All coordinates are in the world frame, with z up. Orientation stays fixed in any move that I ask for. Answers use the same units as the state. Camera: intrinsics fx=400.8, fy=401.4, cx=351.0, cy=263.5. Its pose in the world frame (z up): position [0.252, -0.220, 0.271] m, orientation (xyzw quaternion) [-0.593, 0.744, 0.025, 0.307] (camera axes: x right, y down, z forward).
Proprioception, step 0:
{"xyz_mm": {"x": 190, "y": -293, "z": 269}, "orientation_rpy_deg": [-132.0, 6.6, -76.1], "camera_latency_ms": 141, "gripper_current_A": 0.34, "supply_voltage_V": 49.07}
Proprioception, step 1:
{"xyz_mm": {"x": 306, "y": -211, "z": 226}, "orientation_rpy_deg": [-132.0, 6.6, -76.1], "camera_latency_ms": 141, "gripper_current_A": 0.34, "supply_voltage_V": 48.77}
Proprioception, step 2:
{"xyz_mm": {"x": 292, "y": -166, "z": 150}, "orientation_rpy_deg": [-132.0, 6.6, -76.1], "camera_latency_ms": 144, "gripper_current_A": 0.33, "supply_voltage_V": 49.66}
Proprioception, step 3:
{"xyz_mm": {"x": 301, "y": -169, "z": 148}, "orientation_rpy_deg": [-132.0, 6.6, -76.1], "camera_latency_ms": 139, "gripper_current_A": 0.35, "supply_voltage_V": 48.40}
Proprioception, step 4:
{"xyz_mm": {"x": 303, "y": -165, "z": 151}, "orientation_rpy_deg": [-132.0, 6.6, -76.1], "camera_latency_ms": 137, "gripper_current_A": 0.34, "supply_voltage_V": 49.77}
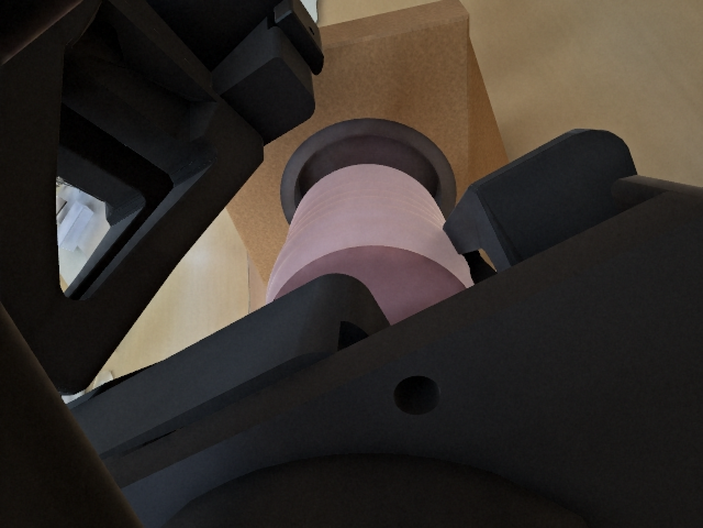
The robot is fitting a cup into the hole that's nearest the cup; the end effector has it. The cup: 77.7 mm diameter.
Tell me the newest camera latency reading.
137 ms
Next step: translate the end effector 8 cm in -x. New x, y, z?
{"x": 223, "y": -165, "z": 151}
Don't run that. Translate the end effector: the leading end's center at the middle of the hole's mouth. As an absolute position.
{"x": 326, "y": -168, "z": 149}
